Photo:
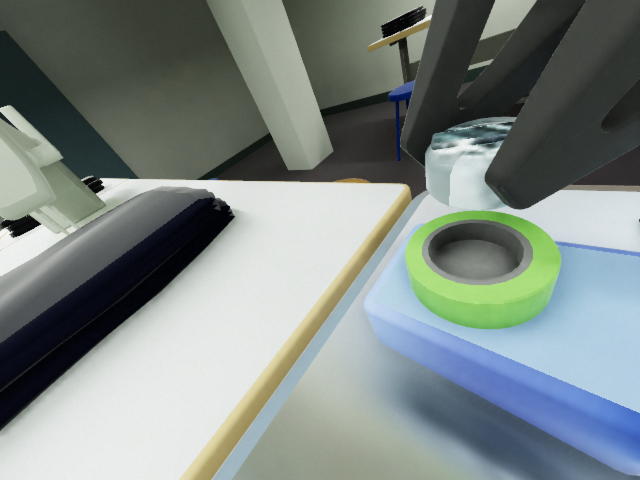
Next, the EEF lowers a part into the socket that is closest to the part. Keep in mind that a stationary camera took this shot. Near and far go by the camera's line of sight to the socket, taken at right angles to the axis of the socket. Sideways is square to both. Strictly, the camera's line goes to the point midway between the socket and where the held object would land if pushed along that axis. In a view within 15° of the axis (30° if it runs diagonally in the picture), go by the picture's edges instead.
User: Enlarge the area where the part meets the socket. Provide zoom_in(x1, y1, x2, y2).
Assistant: zoom_in(300, 30, 570, 300)
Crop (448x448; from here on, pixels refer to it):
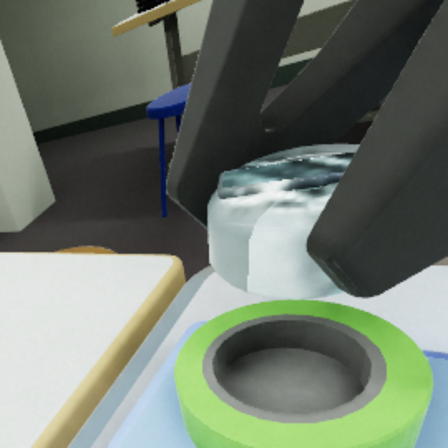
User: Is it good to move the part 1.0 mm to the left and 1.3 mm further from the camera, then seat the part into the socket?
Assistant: Not yet. That move goes the wrong way. Tilt the part's rear end 4° to the left and 3° further from the camera, pivoting on its lower end. Move the part 1.0 mm to the left and 1.3 mm nearer to the camera. Then slide it straight in.
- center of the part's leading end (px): [294, 251]
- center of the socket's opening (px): [284, 362]
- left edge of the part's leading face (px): [209, 255]
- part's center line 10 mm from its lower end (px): [302, 186]
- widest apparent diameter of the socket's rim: 160 px
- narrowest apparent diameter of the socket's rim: 94 px
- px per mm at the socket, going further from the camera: 3.9
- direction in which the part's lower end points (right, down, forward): [0.32, 0.69, 0.65]
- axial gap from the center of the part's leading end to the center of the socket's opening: 21.6 mm
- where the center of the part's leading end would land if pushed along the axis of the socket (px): [291, 357]
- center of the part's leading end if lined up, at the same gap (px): [286, 256]
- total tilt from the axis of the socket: 5°
